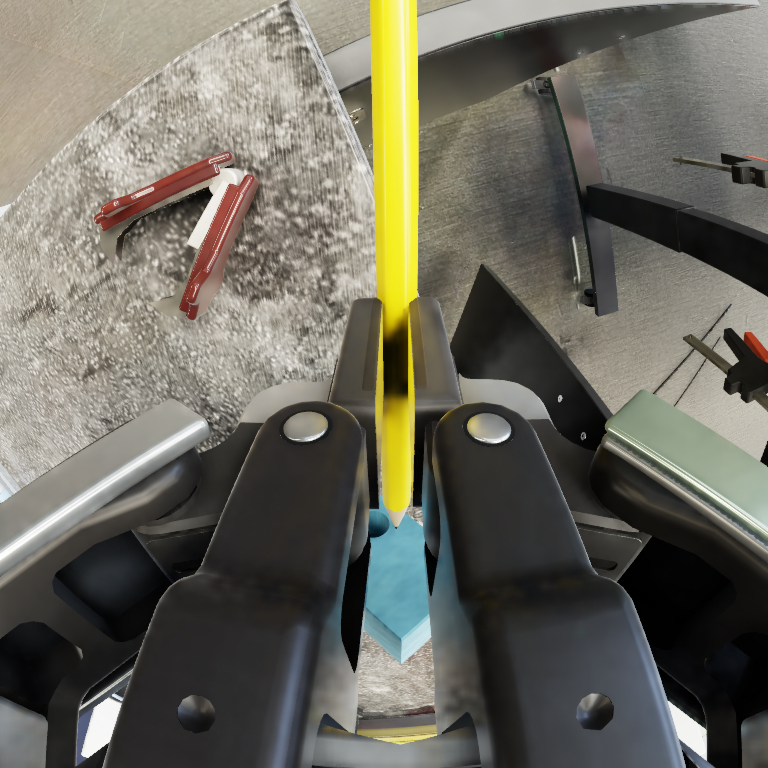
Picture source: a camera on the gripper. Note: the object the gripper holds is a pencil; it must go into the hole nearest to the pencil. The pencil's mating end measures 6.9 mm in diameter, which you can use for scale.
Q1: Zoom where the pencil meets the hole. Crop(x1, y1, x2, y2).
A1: crop(340, 450, 470, 580)
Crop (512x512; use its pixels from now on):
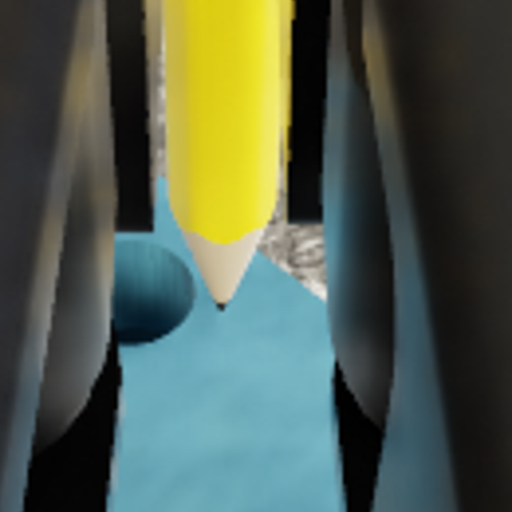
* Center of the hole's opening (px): (127, 291)
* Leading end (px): (221, 310)
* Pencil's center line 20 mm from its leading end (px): (222, 148)
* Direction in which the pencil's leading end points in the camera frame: [0.02, 0.83, 0.55]
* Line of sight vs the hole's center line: 38°
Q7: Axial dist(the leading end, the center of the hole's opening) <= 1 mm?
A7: Yes
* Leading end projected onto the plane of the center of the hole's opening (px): (221, 313)
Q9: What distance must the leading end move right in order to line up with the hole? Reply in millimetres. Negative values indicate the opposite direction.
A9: -7.5
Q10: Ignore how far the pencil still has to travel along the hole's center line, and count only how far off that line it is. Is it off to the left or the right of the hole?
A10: right
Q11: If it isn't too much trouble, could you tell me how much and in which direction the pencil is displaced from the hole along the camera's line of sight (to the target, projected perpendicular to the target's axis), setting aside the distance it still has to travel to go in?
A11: 2.7 mm toward the camera
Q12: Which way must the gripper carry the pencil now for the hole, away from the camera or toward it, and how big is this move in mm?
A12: Away from the camera, 2.7 mm.
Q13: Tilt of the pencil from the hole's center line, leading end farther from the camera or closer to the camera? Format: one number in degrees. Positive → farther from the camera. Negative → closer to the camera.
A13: 1
